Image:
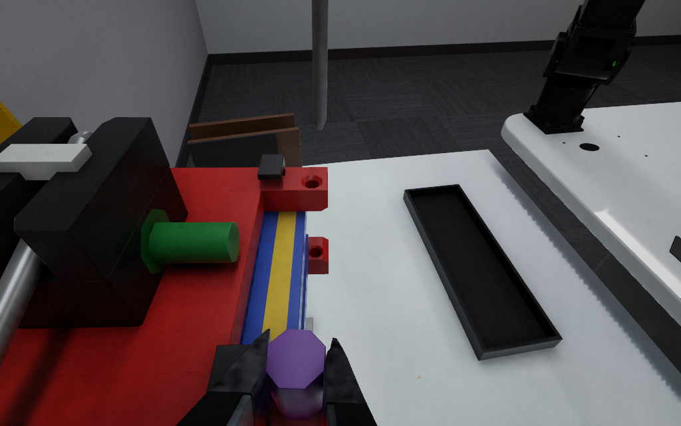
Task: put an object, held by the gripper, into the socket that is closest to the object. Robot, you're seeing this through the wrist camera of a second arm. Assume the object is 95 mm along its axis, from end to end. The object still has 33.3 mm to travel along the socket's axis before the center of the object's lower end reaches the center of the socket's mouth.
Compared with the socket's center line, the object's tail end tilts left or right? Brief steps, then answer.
Lower end at (319, 129)
50 mm back along its center line: (320, 9)
If it were straight, that would be at (316, 9)
The difference has a component of 3.6 px right
At about 2.68 px/mm, that's 3.6 / 2.68 = 1.3 mm
Its tail end leans asin(1.3 / 50) = 1° that way, so its lower end points left
So: right

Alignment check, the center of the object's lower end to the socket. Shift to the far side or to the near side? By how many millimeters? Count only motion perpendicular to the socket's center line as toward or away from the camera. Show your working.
Lower end at (319, 129), socket at (311, 181)
Gap along the axis ≈ 33.3 mm
Pushed straight in, it lands at (321, 183)
Its miss has a component of 2.7 px to the near side
Scale that way ≈ 1.16 px/mm
Offset = 2.7 / 1.16 = 2.3 mm
So: 2.3 mm to the far side
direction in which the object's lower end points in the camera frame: [-0.04, 0.73, 0.68]
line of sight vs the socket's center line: 52°
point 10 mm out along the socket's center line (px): (311, 166)
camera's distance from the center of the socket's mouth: 18.8 cm
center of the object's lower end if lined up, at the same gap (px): (309, 126)
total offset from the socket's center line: 5.5 mm
